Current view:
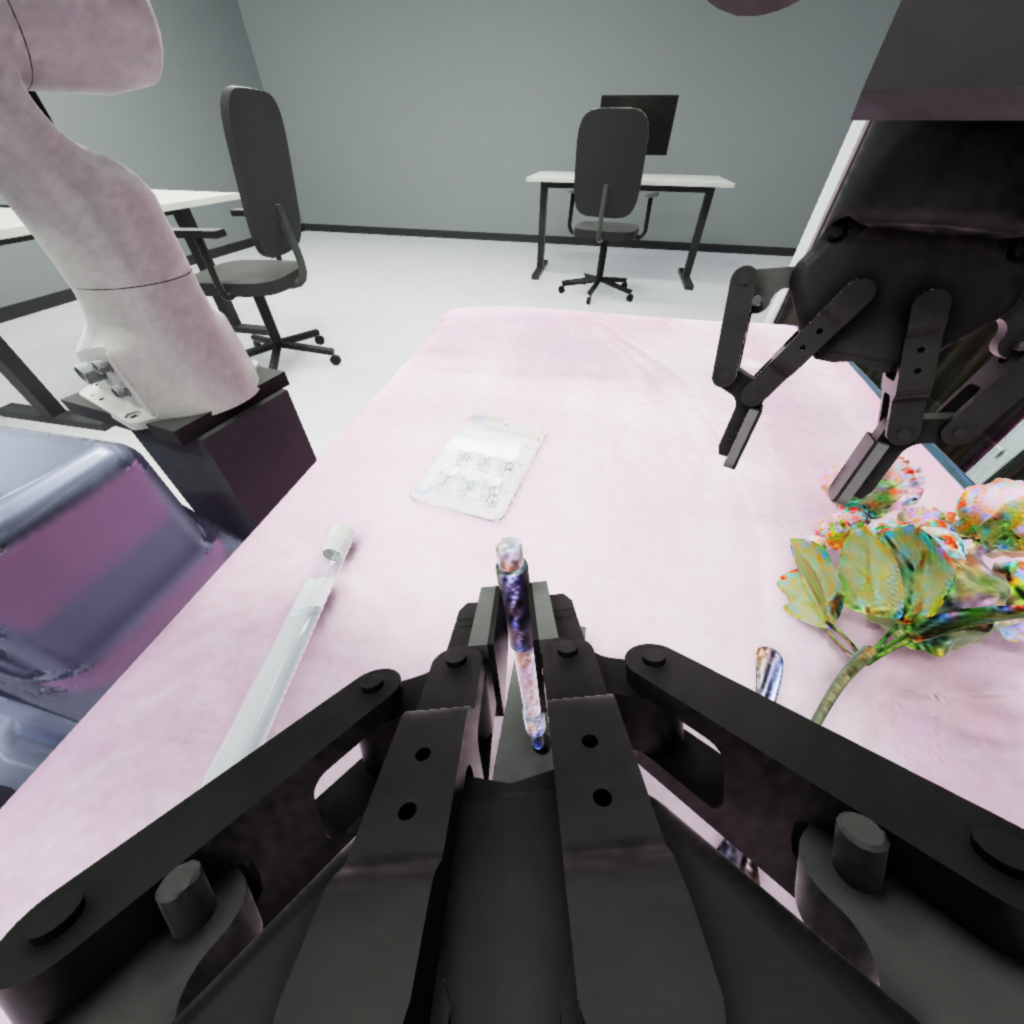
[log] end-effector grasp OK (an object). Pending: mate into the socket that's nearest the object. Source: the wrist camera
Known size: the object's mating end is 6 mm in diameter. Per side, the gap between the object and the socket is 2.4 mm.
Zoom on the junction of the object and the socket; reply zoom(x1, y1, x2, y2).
zoom(490, 700, 590, 800)
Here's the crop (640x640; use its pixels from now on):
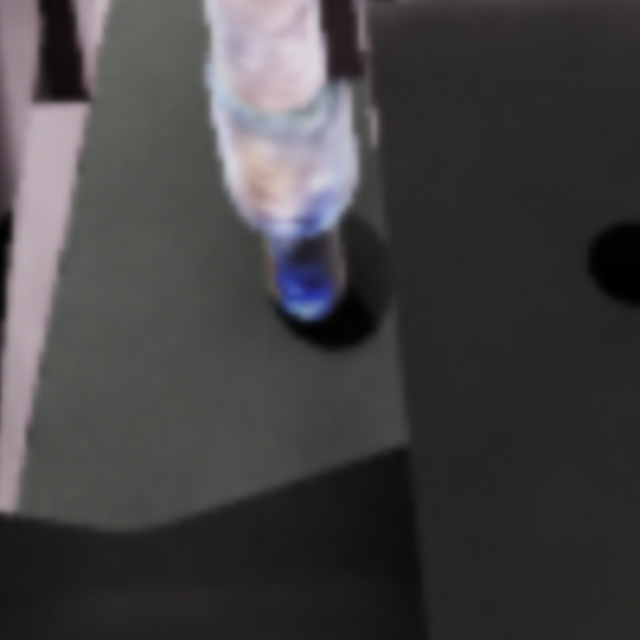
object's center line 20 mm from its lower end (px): [291, 170]
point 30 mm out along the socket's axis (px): [355, 160]
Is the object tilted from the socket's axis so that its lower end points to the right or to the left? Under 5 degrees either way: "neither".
right
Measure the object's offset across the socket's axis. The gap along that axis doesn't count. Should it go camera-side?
No.
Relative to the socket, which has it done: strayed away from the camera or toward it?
toward
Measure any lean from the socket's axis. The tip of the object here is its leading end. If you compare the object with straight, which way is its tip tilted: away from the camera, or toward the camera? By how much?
Toward the camera, 6 degrees
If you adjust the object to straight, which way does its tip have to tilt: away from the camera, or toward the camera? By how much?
Away from the camera, 6 degrees
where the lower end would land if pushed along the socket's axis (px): [303, 310]
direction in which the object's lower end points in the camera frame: [0.11, 0.80, 0.59]
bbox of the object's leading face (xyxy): [272, 245, 345, 323]
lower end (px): [308, 284]
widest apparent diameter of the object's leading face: 79 px
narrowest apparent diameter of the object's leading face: 72 px
